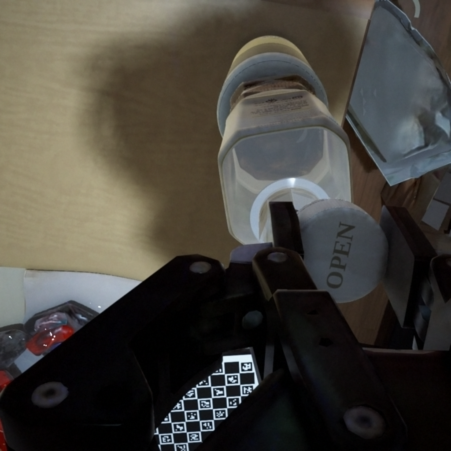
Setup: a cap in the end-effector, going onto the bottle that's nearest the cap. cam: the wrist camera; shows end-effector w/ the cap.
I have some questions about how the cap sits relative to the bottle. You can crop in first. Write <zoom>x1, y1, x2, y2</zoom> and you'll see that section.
<zoom>210, 140, 420, 350</zoom>
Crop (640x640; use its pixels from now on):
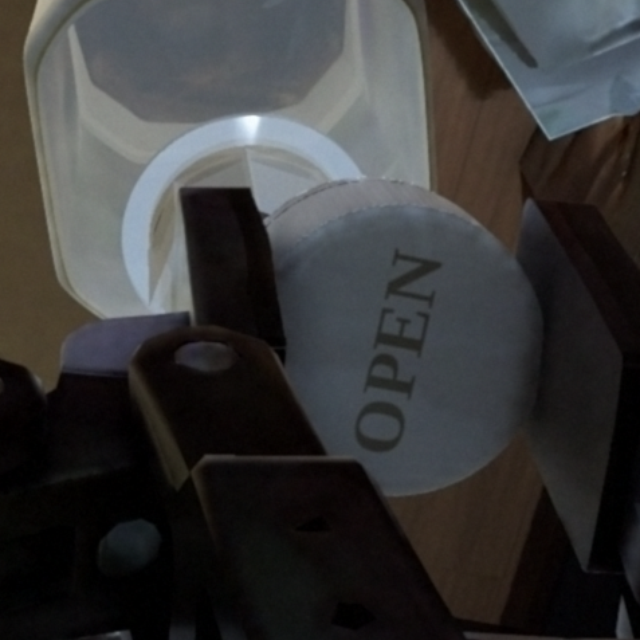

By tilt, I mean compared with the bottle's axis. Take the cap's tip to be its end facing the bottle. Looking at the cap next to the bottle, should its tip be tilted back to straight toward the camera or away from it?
Its tip should be tilted back toward the camera.

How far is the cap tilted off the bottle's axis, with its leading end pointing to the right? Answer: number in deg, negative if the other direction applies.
-5

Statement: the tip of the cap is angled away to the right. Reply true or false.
false

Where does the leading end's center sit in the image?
(364, 316)

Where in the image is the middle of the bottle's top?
(259, 299)

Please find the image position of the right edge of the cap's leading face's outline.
(503, 281)

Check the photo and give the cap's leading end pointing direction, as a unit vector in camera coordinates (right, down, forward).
[0.04, -0.13, 0.99]

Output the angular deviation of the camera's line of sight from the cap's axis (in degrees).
13°

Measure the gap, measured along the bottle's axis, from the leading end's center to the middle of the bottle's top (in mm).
11.1 mm

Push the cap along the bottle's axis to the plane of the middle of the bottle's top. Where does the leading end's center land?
(351, 276)
